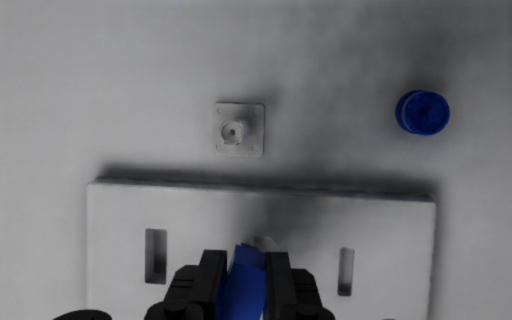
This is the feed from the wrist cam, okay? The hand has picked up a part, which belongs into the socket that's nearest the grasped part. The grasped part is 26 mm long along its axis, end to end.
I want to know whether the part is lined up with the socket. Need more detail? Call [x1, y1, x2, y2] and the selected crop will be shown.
[200, 210, 310, 320]
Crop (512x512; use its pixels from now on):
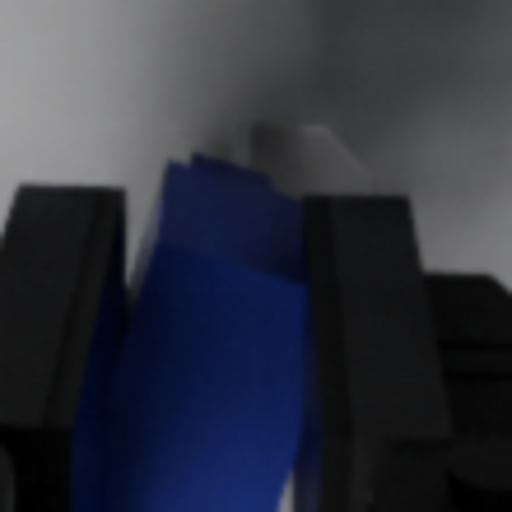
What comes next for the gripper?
Tilt the part's rear end 6° left, pivoting on its leading end. Move the part 5.4 mm right and 3.0 mm towards the camera. Then guide it straight in.
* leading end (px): [212, 273]
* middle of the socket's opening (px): [299, 250]
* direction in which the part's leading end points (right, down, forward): [0.01, -0.14, 0.99]
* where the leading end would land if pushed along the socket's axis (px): [215, 263]
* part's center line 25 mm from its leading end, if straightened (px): [160, 411]
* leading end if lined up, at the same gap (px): [297, 260]
